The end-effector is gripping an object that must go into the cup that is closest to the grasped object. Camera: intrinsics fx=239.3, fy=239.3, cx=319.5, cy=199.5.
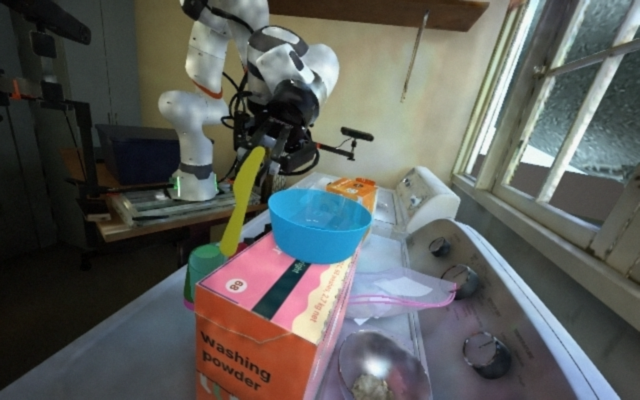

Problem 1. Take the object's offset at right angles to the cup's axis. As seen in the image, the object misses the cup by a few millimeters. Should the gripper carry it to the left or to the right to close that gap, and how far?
To the left, 8 mm
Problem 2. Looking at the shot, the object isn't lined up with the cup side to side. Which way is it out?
Right
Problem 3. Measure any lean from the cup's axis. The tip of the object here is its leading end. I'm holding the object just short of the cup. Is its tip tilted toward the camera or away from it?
Away from the camera.
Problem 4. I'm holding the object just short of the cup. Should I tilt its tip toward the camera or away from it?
Toward the camera.
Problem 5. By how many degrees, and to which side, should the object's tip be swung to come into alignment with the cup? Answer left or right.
9 degrees, right
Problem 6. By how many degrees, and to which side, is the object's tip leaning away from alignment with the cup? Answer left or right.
9 degrees, left
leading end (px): (226, 256)
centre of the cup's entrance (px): (221, 257)
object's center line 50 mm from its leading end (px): (234, 229)
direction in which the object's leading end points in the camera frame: [-0.36, 0.85, 0.38]
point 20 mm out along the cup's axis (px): (222, 245)
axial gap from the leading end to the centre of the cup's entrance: 2 mm
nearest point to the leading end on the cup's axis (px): (221, 256)
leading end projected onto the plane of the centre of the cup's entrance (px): (226, 257)
